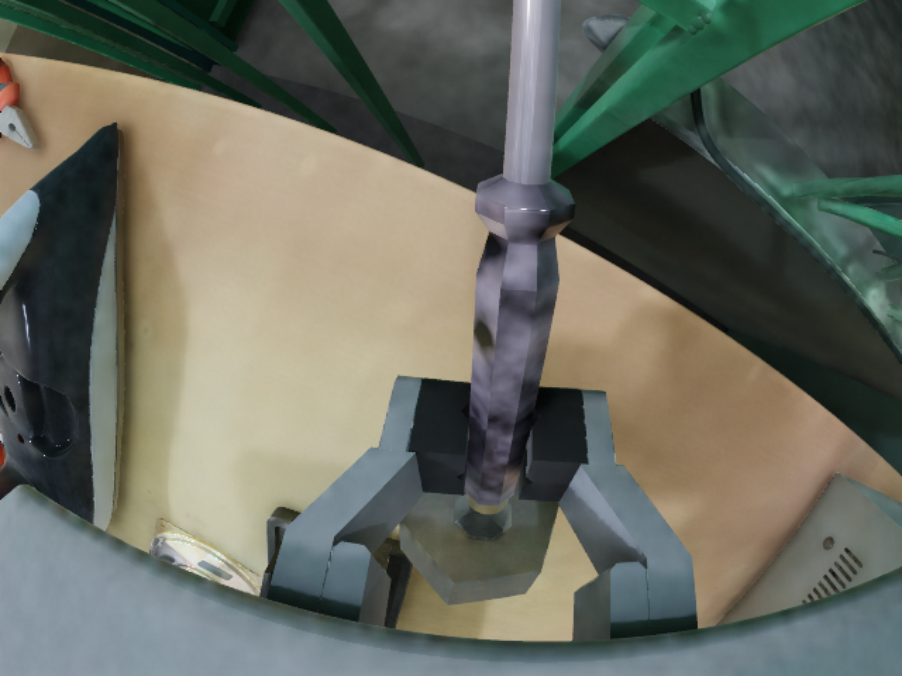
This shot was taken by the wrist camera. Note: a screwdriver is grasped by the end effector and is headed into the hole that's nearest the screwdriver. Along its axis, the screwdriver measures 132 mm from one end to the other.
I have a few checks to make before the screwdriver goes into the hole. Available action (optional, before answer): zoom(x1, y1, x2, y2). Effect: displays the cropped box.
zoom(360, 370, 610, 620)
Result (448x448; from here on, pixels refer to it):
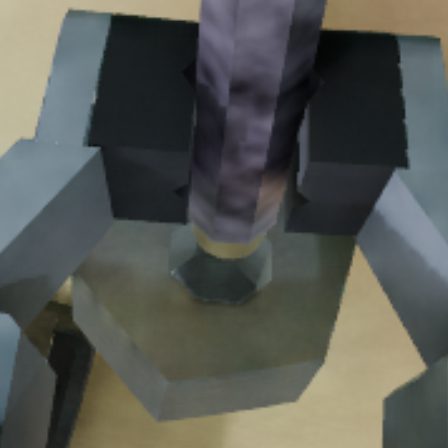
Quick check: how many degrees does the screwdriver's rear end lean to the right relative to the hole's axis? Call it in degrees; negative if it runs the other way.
-3
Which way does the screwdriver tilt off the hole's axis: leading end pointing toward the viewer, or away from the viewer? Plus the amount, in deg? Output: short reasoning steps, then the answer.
If it were straight, the screwdriver would be seen about 34° from end-on
It's seen about 29° from end-on
Its rear end leans 34 - 29 = 5° toward the viewer, so its leading end points away from the viewer
=> 5 deg away
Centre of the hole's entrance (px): x=221, y=256
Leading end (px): x=229, y=229
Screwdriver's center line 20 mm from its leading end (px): x=241, y=145
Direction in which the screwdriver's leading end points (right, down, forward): [0.00, 0.78, 0.63]
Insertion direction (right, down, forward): [-0.08, 0.81, 0.58]
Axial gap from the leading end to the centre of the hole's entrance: 8.7 mm
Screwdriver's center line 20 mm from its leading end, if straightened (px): x=254, y=137
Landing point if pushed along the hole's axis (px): x=220, y=260
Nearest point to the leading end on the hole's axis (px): x=230, y=225
